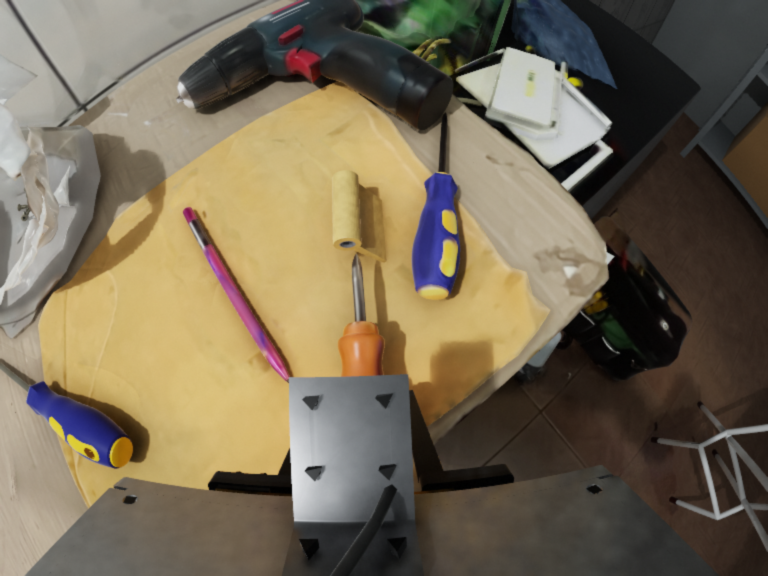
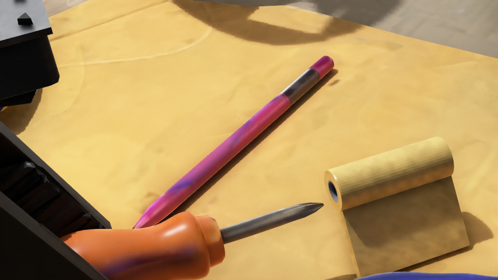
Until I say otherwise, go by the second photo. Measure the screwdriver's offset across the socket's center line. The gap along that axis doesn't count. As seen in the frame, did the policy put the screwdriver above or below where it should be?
Below

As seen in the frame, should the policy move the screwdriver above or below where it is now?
Above

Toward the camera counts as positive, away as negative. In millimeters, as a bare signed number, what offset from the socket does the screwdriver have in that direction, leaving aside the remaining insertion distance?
3

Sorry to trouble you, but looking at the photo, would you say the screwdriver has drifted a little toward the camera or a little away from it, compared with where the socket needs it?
toward

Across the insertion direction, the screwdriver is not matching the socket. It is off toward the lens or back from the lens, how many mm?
Toward the lens, 3 mm.
